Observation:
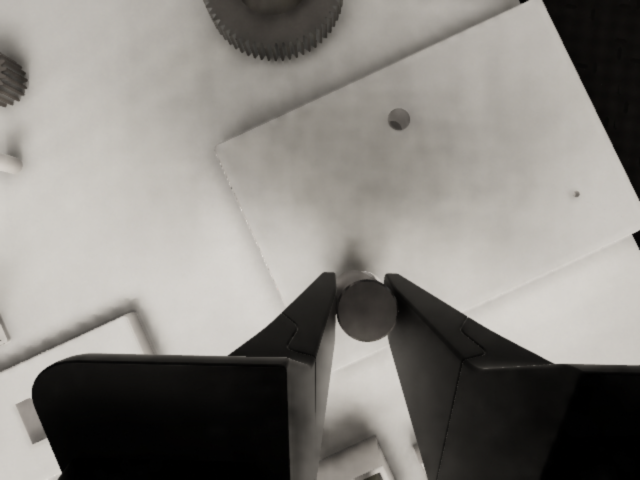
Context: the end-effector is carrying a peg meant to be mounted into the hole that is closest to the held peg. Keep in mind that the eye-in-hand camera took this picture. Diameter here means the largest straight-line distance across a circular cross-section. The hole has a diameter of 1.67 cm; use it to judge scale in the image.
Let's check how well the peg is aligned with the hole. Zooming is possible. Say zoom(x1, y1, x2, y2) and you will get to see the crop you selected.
zoom(300, 240, 420, 360)
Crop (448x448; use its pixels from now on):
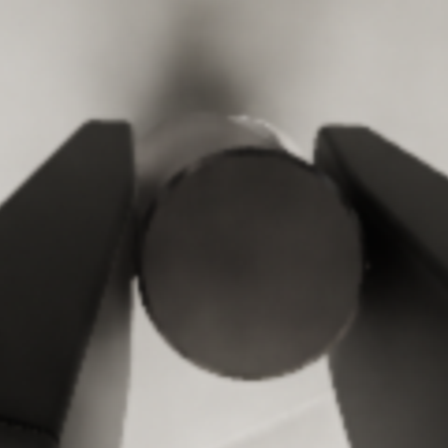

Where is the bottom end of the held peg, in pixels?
(199, 186)

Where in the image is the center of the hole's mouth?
(235, 194)

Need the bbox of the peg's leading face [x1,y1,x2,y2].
[124, 111, 273, 261]

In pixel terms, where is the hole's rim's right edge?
(312, 194)

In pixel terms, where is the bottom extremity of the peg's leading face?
(199, 261)

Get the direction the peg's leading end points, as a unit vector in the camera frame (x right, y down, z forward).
[0.02, 0.04, 1.00]

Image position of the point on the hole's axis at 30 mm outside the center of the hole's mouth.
(275, 240)

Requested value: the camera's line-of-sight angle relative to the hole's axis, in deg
10

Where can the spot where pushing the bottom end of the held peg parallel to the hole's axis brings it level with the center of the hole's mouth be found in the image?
(196, 183)

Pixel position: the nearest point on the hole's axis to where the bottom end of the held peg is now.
(237, 197)

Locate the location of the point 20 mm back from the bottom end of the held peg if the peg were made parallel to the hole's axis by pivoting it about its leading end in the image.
(218, 213)

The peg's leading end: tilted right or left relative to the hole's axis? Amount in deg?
1° right

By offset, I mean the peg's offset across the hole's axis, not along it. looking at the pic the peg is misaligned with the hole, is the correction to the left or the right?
to the right

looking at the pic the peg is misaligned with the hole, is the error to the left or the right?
to the left

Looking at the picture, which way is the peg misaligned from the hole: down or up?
Up

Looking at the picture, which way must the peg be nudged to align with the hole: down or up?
Down
